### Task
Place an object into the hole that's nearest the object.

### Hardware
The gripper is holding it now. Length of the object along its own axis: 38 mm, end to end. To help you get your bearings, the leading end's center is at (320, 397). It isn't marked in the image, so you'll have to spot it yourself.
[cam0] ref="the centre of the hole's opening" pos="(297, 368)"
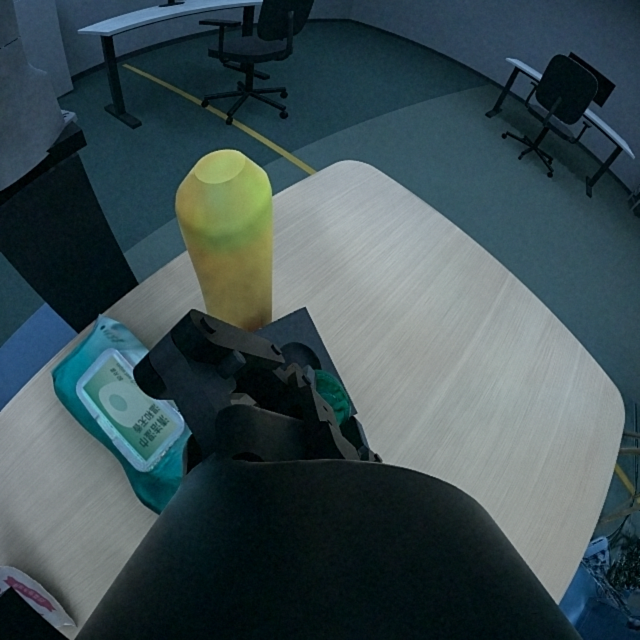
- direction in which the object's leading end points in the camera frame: [-0.07, 0.02, 1.00]
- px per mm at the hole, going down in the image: 1.4

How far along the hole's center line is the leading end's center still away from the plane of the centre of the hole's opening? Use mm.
Can't tell exactly from nearly end-on: roughly 26 to 49 mm. A side view would help.
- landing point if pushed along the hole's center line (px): (314, 385)

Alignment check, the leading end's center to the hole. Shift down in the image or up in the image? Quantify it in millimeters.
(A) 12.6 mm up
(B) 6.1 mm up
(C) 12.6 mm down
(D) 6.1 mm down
A

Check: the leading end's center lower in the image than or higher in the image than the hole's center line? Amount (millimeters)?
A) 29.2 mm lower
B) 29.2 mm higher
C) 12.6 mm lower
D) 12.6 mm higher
C
